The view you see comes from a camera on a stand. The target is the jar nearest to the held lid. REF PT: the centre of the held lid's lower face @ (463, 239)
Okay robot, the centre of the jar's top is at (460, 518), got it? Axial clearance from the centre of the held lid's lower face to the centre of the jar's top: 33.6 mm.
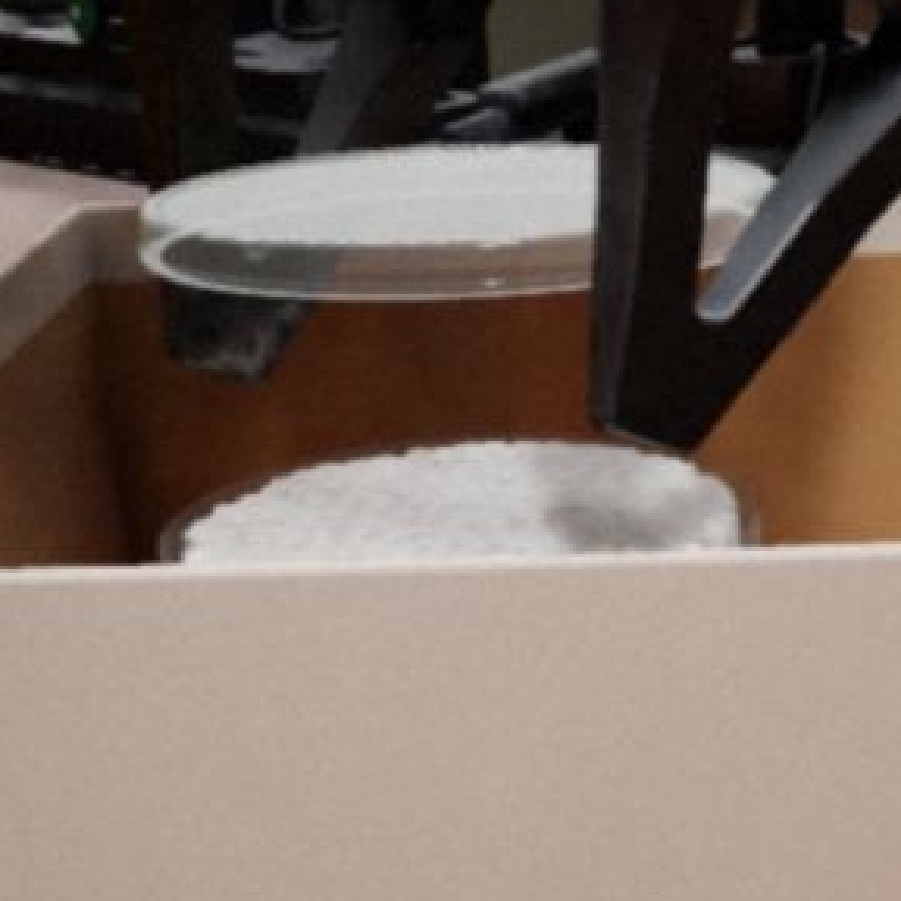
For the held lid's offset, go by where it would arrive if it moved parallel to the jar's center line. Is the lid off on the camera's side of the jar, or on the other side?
the other side
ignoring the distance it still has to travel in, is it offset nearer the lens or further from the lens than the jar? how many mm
further from the lens, 10.5 mm
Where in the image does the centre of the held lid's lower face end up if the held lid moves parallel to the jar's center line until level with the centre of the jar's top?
(484, 492)
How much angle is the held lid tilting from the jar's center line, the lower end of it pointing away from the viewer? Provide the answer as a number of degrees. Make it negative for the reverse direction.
-3
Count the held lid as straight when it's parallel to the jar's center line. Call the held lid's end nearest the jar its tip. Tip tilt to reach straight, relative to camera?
3° away from the camera.
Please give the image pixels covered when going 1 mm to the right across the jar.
8.0
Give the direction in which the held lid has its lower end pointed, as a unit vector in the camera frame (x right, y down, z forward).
[0.02, 0.97, 0.26]
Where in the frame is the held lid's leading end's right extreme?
(780, 224)
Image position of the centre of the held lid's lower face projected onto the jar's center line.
(439, 259)
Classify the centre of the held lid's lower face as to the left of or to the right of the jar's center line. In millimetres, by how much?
3.3 mm right
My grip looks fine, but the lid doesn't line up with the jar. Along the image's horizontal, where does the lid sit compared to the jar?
To the right of it.
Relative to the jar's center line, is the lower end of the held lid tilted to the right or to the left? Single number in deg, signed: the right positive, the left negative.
-1
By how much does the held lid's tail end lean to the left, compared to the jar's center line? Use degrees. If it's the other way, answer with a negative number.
-1
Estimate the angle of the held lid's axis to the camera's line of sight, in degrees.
80
